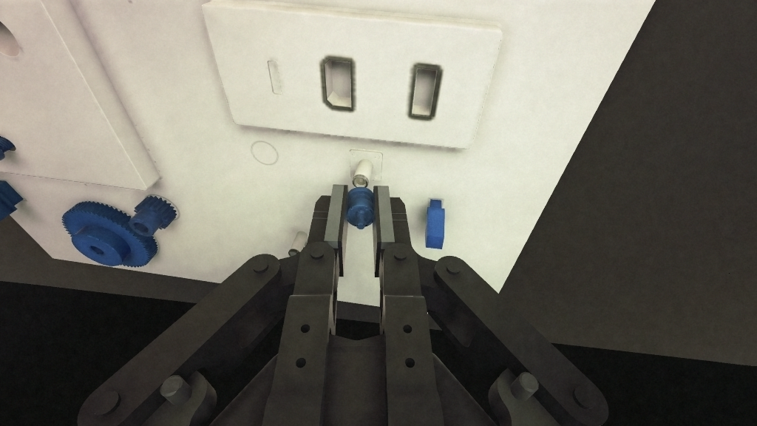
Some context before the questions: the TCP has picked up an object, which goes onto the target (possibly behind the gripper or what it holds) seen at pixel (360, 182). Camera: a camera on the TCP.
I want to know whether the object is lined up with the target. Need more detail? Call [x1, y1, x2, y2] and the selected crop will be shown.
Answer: [310, 170, 410, 270]
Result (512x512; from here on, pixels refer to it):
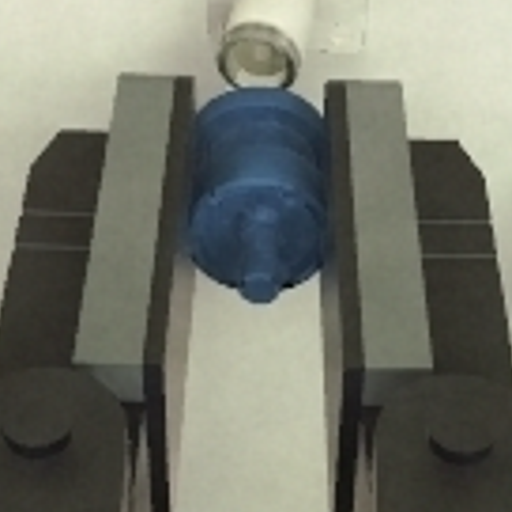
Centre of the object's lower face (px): (259, 141)
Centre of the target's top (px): (256, 66)
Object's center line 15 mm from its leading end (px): (258, 241)
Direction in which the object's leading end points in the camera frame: [-0.04, -0.63, 0.78]
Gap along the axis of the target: 7 mm
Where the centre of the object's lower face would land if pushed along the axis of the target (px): (272, 95)
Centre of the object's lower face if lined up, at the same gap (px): (242, 112)
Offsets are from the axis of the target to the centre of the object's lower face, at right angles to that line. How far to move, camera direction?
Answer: 3 mm toward the camera.
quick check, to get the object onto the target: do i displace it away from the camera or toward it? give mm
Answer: toward the camera, 3 mm
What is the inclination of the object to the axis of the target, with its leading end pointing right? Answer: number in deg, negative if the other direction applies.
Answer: -9
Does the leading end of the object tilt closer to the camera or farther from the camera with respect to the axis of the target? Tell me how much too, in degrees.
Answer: 6 degrees farther
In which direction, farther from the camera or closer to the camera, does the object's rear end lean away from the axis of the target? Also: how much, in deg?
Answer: 6 degrees closer
